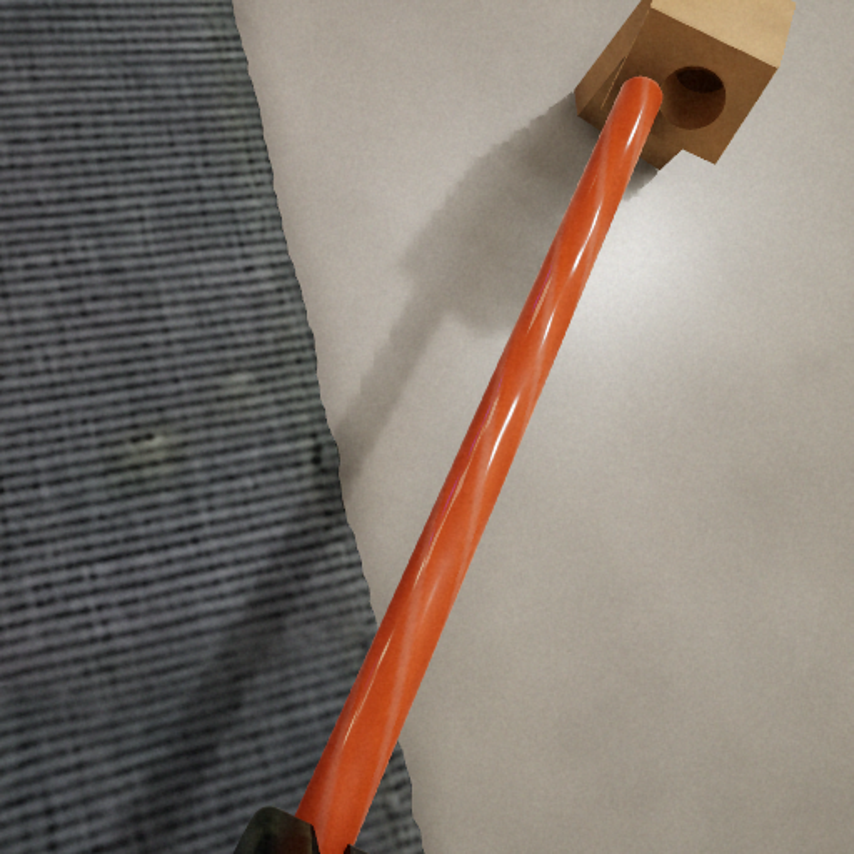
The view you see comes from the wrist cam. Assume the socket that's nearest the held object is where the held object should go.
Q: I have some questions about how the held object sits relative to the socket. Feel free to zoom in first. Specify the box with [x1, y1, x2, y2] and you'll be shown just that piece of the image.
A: [490, 0, 780, 290]
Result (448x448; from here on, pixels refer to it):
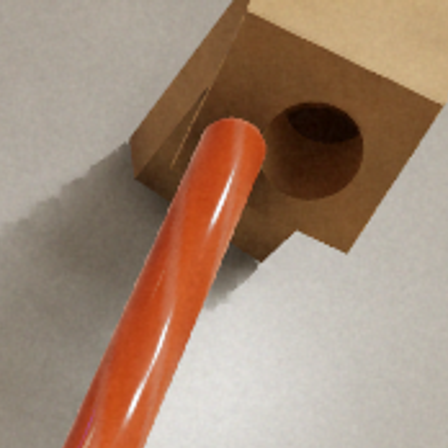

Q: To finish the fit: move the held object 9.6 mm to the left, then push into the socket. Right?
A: Not yet. That move goes the wrong way. Swing the held object's back end 13° toward the viewer, pivoting on its leading end. Shift the held object 9.6 mm to the right. Then guide it straight in.
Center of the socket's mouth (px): (310, 152)
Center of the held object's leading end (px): (234, 144)
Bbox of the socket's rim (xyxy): [259, 102, 363, 200]
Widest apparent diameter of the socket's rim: 105 px
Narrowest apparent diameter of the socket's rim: 97 px
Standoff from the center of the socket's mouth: 5.4 mm
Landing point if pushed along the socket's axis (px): (242, 125)
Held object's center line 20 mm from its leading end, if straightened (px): (198, 220)
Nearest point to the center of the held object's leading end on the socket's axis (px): (303, 171)
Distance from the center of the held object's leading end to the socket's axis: 9.6 mm
